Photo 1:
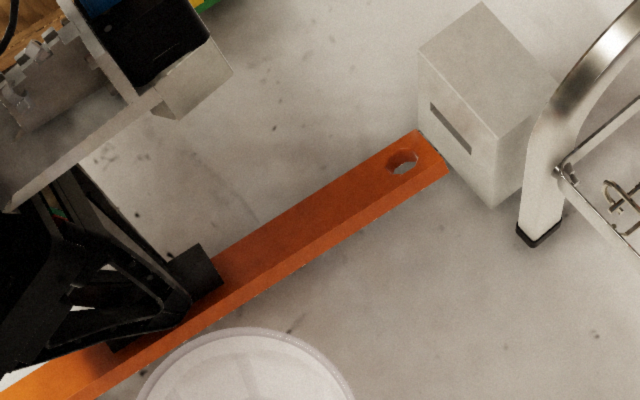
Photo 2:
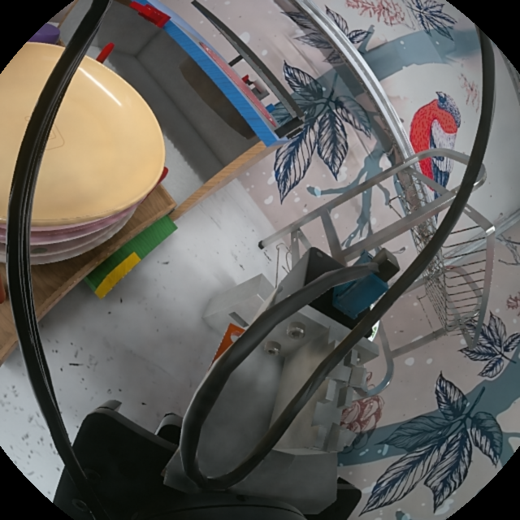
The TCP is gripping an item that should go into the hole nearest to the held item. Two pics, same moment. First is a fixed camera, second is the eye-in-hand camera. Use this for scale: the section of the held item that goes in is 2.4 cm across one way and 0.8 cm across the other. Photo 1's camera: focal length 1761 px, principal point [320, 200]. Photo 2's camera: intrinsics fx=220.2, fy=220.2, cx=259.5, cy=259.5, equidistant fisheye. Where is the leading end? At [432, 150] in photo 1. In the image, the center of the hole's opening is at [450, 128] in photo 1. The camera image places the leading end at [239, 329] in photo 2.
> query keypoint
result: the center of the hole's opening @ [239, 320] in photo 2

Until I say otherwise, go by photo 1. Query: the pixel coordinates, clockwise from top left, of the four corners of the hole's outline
[430, 101], [471, 147], [471, 156], [430, 110]

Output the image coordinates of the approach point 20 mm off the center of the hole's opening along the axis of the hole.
[411, 159]

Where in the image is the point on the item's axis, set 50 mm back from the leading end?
[324, 218]

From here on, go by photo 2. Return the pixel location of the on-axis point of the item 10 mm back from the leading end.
[236, 337]

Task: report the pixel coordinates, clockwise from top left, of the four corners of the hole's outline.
[228, 314], [234, 311], [249, 325], [243, 327]

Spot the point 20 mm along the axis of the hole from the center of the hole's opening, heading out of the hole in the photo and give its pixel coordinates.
[235, 335]

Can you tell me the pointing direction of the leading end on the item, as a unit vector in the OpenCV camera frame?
[0.24, -0.51, 0.83]

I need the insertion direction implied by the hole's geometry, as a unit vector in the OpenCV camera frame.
[0.13, -0.57, 0.81]

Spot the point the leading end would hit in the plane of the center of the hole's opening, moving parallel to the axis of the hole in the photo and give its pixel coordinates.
[241, 321]

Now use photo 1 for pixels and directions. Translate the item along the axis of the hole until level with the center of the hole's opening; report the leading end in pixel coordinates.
[455, 132]

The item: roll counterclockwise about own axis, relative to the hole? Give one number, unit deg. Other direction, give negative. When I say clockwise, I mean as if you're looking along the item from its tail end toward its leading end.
31

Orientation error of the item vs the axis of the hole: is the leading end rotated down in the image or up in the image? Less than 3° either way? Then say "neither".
Down

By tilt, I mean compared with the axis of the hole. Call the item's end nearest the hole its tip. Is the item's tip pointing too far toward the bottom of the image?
Yes

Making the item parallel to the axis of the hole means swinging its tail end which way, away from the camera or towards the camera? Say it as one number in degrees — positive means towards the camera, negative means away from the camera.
5

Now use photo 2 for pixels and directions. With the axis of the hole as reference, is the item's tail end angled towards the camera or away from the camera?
Towards
